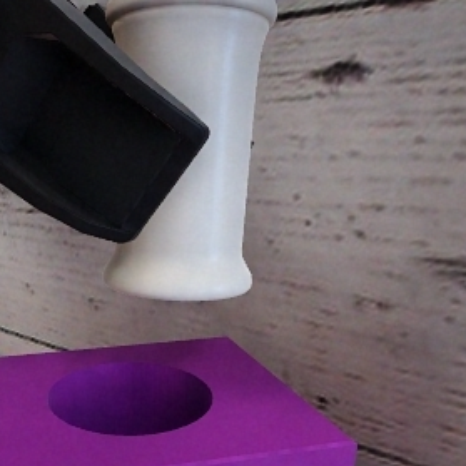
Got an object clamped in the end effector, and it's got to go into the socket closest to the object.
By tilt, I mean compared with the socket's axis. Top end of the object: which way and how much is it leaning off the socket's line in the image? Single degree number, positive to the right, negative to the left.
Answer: 2°
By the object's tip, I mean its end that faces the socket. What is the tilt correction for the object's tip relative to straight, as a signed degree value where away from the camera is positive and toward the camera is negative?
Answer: +3°
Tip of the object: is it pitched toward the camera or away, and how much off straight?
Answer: Toward, 3°
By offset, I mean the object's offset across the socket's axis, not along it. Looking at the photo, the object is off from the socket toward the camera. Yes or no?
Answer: No
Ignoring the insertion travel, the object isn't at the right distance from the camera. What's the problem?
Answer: It's too far from the camera.
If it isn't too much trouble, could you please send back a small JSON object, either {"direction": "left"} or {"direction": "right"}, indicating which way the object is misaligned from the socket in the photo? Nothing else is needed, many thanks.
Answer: {"direction": "right"}
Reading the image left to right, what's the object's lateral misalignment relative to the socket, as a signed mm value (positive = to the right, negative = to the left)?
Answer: +9 mm
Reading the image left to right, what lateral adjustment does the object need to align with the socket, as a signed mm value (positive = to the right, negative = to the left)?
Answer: -9 mm
